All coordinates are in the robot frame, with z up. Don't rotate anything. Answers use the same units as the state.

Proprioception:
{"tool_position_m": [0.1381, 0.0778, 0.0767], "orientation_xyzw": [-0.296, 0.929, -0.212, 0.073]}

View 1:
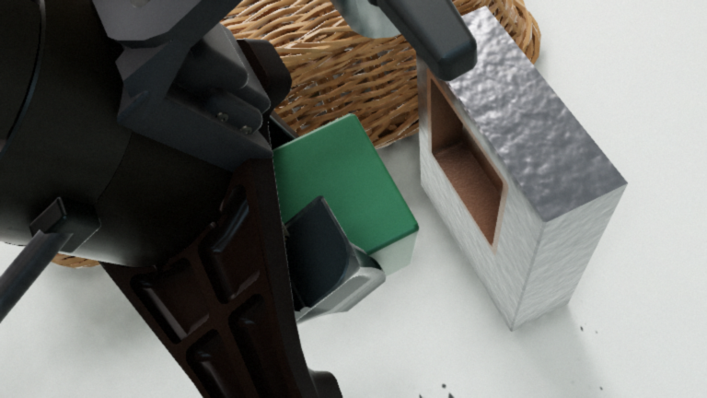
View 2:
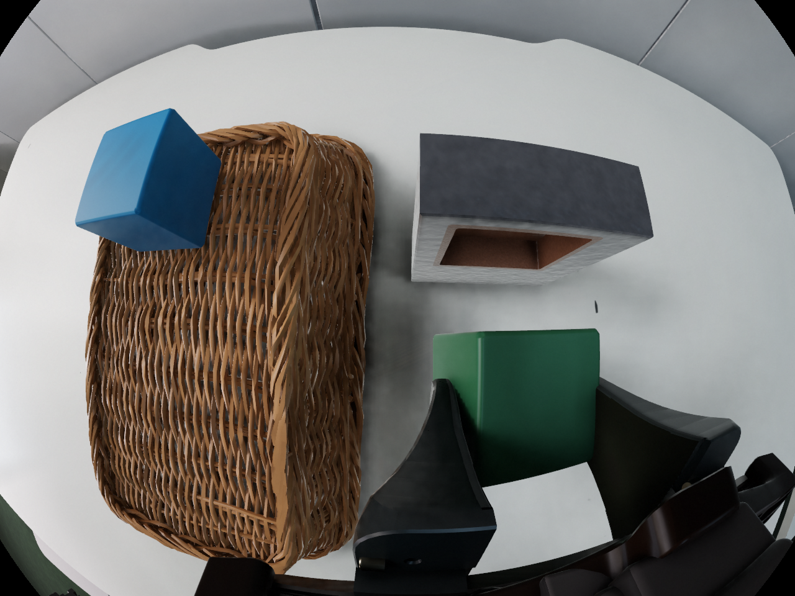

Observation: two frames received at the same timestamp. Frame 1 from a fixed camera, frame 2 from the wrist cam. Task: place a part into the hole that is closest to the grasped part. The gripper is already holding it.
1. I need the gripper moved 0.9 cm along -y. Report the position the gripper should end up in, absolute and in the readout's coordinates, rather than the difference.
[0.1381, 0.0688, 0.0767]
